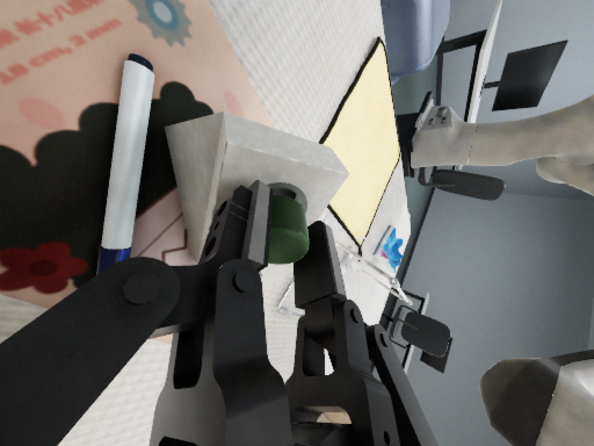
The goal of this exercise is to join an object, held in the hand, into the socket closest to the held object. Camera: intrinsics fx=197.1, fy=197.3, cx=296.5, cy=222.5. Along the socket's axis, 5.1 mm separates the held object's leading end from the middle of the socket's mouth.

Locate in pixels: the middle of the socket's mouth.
(274, 211)

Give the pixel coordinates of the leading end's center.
(276, 216)

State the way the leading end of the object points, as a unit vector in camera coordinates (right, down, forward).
[-0.05, -0.76, 0.65]

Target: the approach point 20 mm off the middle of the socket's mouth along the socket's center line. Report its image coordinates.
(283, 242)

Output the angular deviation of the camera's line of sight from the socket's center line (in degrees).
47°

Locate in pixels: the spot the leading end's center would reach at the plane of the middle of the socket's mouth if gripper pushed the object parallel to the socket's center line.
(274, 209)

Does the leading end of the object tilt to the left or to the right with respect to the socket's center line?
Right

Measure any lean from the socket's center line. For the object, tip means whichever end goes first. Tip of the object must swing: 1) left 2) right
1

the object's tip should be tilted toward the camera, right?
yes

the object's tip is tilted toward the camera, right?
no

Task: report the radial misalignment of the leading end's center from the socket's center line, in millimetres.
1.6 mm
